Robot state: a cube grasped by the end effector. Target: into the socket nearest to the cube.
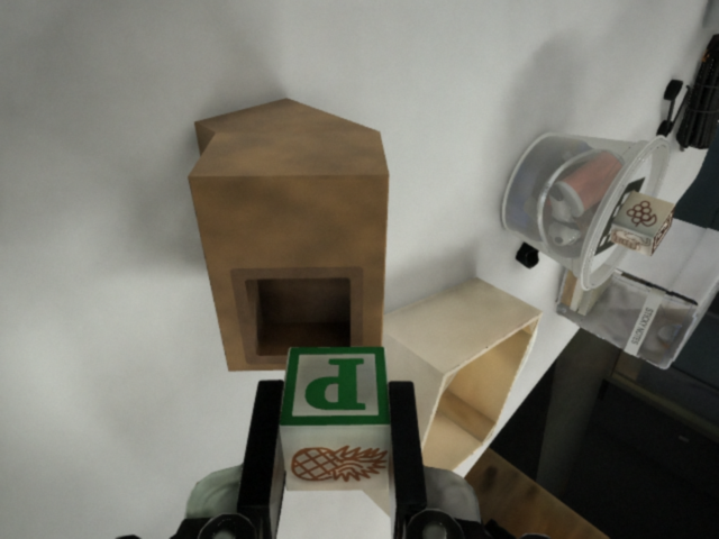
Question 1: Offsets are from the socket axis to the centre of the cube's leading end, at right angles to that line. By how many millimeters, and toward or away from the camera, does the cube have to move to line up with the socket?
10 mm toward the camera.
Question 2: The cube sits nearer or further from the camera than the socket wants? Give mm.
Further, 10 mm.
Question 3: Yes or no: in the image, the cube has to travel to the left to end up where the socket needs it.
Yes
